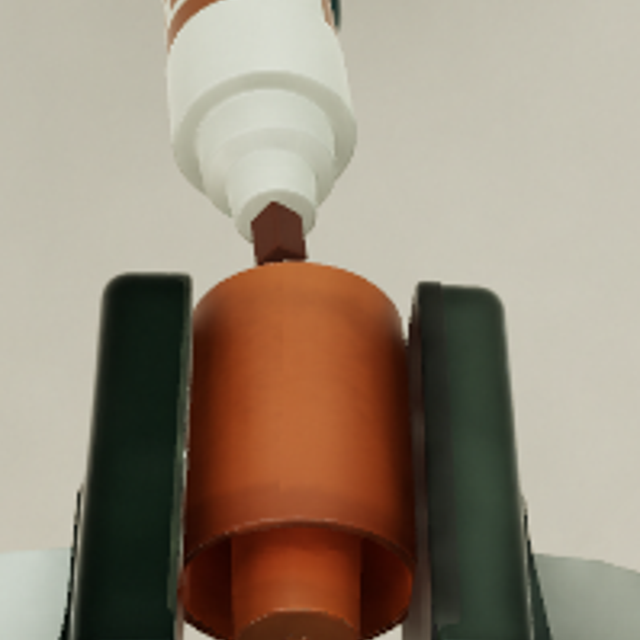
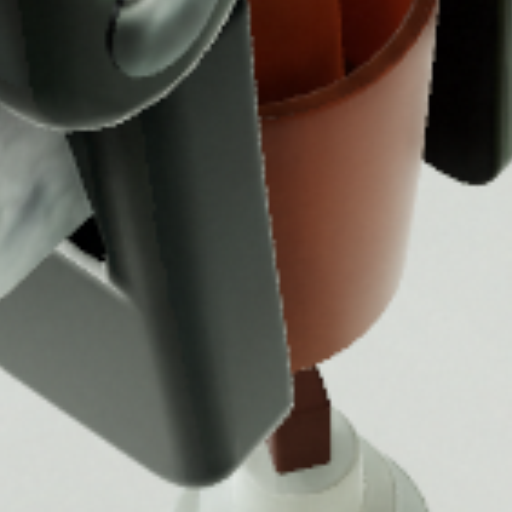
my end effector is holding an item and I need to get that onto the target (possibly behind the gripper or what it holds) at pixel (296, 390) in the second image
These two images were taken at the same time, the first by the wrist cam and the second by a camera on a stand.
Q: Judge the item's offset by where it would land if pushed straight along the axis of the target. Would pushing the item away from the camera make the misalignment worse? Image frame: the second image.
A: Yes

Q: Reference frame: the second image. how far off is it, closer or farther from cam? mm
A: farther, 2.2 mm

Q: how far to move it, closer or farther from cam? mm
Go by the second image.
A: closer, 2.2 mm

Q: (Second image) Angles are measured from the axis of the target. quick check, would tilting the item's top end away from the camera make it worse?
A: no

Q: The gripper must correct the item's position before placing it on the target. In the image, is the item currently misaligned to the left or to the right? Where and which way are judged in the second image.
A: To the left
